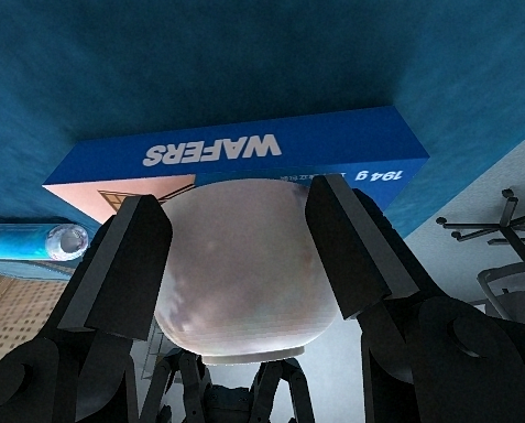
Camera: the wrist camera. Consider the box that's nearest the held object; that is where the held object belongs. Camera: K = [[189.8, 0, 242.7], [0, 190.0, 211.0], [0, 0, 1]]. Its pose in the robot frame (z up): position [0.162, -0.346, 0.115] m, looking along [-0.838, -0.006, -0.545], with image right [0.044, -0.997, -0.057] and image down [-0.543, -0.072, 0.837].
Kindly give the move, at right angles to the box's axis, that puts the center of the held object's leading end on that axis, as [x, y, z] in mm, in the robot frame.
[-7.8, 13.9, 0.0]
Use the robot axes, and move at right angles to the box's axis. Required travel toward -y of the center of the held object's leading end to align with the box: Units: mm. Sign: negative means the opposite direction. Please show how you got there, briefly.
Move to the right ≈ -13.5 mm, along [-0.05, -1.00, 0.00]
Move away from the viewer ≈ 8.4 mm, along [-1.00, 0.05, 0.00]
y: -13.5 × -1.0 + 8.4 × 0.05 = 13.9 mm
Answer: -13.9
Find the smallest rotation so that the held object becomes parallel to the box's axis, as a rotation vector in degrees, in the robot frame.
[-8, 0, 0]
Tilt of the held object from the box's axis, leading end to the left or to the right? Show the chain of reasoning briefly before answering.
Leading end at (242, 240)
50 mm back along its center line: (250, 329)
If it were straight, that would be at (236, 329)
The difference has a component of 13.7 px to the right
At about 1.94 px/mm, that's 13.7 / 1.94 = 7.1 mm
Its rear end leans asin(7.1 / 50) = 8° that way, so its leading end points to the left
Answer: Left
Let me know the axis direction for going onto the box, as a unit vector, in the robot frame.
[0.00, 0.00, -1.00]
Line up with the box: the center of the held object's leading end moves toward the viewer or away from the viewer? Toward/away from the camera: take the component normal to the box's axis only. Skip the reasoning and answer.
Away
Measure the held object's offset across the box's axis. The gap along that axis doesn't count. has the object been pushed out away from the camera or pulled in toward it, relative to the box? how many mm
pulled in toward the camera, 8.4 mm
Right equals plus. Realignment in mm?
-13.5 mm
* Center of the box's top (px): (224, 220)
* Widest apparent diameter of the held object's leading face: 191 px
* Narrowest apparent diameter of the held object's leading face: 88 px
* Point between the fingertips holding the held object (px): (235, 209)
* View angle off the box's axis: 60 degrees
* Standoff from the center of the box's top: 18.7 mm
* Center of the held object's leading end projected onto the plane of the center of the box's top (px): (243, 215)
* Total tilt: 8 degrees
